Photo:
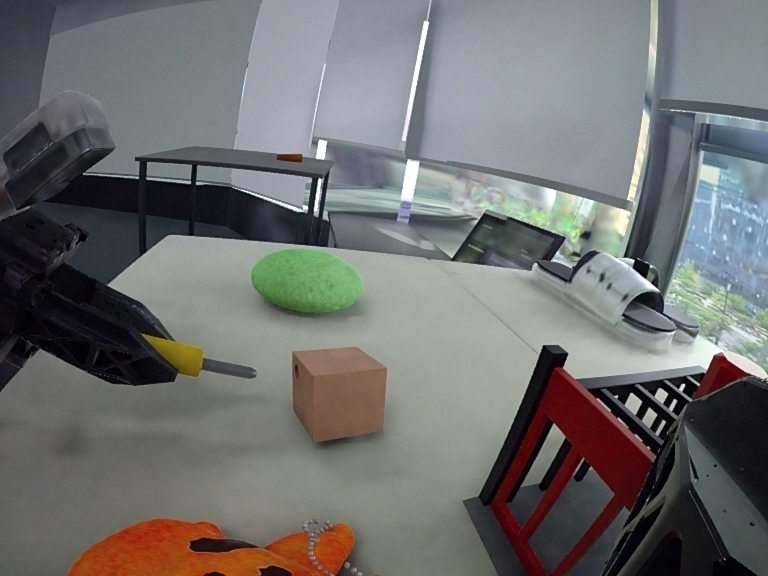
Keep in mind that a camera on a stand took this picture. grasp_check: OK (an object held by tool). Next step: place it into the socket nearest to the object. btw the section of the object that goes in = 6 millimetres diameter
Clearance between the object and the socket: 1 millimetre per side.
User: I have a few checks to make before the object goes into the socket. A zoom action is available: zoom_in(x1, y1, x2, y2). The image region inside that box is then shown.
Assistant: zoom_in(160, 300, 320, 460)
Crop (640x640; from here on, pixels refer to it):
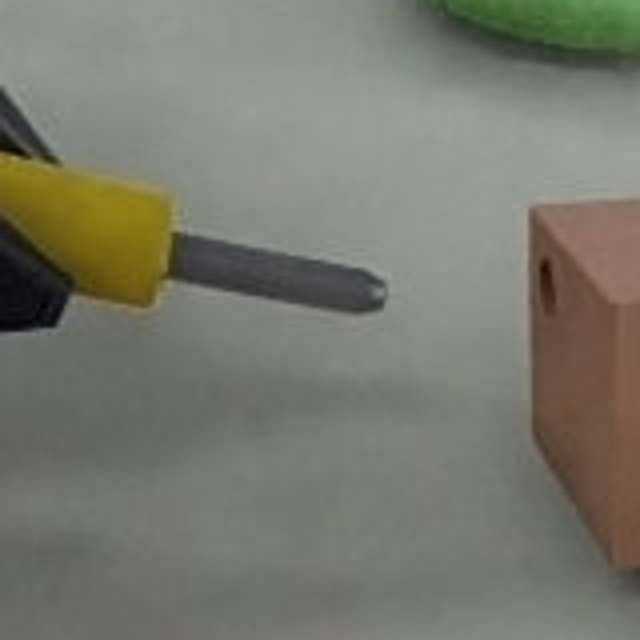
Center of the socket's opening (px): (547, 287)
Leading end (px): (383, 296)
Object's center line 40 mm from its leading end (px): (69, 233)
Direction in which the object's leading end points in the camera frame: [0.84, 0.24, 0.49]
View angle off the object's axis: 77 degrees
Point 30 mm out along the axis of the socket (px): (315, 304)
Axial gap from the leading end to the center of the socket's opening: 21 mm
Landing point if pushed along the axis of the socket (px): (546, 284)
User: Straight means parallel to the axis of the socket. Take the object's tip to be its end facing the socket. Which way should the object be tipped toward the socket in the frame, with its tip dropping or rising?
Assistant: rising
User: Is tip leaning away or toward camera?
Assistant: away
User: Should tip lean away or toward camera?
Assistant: toward
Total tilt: 15 degrees
